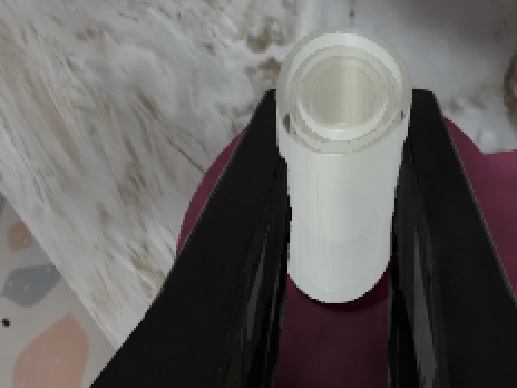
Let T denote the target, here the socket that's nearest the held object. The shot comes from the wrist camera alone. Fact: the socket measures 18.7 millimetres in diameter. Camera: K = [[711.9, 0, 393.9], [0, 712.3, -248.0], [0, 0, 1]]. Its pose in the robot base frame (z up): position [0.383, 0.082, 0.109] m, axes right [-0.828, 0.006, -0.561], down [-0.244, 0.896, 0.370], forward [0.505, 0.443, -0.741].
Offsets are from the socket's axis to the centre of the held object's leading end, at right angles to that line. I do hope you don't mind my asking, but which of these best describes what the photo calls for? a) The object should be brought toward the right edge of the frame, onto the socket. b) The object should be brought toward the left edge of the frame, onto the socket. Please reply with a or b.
a

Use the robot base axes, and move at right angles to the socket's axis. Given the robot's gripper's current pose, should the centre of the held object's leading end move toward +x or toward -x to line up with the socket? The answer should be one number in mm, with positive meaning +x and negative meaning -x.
-0.4

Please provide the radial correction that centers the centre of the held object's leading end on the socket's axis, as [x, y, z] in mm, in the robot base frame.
[-0.4, 0.0, -2.2]

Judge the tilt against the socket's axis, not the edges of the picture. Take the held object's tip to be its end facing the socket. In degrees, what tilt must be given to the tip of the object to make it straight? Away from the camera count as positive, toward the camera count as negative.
-5.9°

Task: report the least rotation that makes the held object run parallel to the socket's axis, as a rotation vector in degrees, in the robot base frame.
[4, 0, 5]

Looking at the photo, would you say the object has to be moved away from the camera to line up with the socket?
Yes

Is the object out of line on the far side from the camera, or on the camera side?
On the camera side, 1.5 mm.
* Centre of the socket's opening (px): (349, 234)
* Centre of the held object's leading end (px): (337, 237)
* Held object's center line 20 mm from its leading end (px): (340, 161)
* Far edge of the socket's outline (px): (348, 168)
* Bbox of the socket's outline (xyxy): [281, 168, 416, 311]
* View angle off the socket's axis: 28.1 degrees
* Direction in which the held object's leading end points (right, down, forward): [-0.06, 0.83, 0.55]
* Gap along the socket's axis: 2.3 mm
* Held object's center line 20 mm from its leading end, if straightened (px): (336, 145)
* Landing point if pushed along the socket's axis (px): (337, 246)
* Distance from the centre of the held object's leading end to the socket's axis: 2.2 mm
